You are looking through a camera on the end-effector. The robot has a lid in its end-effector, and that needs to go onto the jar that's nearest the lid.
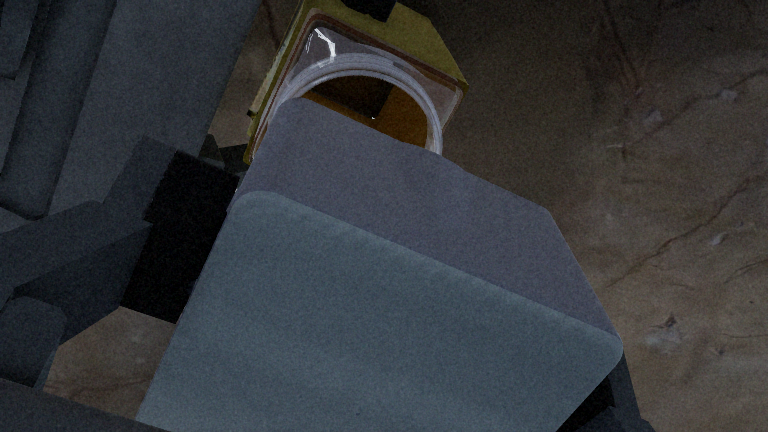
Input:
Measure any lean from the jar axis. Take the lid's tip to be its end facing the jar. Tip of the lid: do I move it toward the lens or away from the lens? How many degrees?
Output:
Away from the lens, 5°

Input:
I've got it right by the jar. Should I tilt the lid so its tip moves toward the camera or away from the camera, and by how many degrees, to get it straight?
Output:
Tip away from the camera, 5°

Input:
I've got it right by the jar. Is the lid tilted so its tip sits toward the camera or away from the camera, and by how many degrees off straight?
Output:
Tip toward the camera, 5°

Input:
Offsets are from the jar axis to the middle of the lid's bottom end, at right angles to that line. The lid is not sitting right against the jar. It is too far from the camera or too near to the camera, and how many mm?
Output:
Too near to the camera, by 7.4 mm.

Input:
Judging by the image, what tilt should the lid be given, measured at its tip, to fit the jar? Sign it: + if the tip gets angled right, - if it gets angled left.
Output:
-3°

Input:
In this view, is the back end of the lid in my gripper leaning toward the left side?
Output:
Yes

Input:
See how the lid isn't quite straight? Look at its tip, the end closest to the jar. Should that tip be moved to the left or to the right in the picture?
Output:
Left
